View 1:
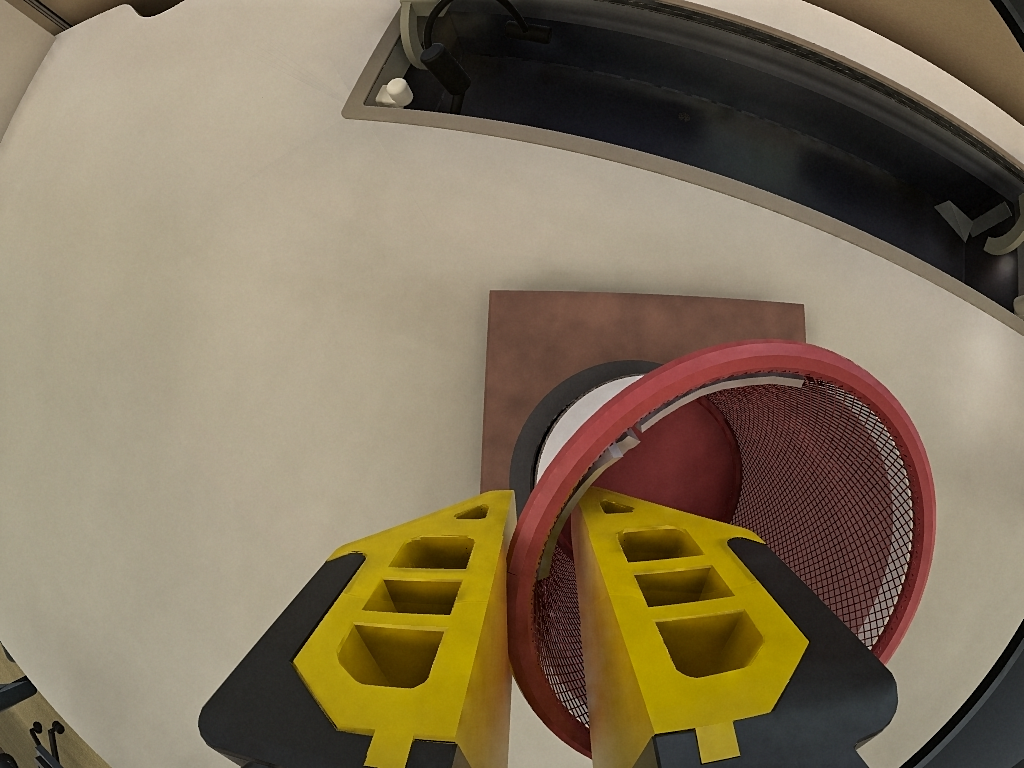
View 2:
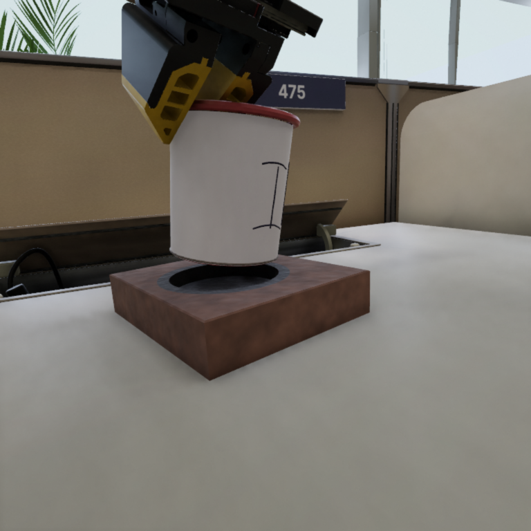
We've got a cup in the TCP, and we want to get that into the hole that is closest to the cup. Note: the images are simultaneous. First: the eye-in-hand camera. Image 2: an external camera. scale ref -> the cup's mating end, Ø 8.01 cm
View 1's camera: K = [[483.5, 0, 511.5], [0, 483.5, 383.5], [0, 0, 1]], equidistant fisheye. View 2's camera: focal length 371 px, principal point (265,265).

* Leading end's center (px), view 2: (224,254)
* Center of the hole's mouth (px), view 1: (631,482)
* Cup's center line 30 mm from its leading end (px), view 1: (664,504)
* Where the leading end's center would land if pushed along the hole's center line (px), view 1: (638,478)
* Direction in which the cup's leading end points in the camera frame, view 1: [0.04, -0.03, 1.00]
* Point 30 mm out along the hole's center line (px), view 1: (640,493)
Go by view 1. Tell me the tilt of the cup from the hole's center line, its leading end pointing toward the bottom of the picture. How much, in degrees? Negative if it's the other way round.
-6
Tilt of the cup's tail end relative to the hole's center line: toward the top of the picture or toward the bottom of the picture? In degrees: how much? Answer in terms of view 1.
Down, 6 deg
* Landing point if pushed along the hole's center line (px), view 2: (226,273)
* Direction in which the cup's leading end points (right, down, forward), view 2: [-0.08, 0.97, 0.24]
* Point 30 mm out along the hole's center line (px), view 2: (221,234)
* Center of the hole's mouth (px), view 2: (224,274)
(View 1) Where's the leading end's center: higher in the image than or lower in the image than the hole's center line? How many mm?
Higher, 1.8 mm
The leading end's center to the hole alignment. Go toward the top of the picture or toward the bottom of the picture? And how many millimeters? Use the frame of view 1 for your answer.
Down, 1.8 mm
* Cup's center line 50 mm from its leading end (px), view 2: (228,185)
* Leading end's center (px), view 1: (643,482)
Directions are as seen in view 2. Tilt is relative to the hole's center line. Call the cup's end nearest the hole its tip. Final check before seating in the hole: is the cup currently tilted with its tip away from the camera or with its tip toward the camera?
It is tilted with its tip 2° away from the camera.
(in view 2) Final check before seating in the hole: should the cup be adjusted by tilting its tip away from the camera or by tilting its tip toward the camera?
It should be adjusted by tilting its tip 2° toward the camera.
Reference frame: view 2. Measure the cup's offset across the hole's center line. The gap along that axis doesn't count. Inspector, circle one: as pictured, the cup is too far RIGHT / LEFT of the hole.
Right
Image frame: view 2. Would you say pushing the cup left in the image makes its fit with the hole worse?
No
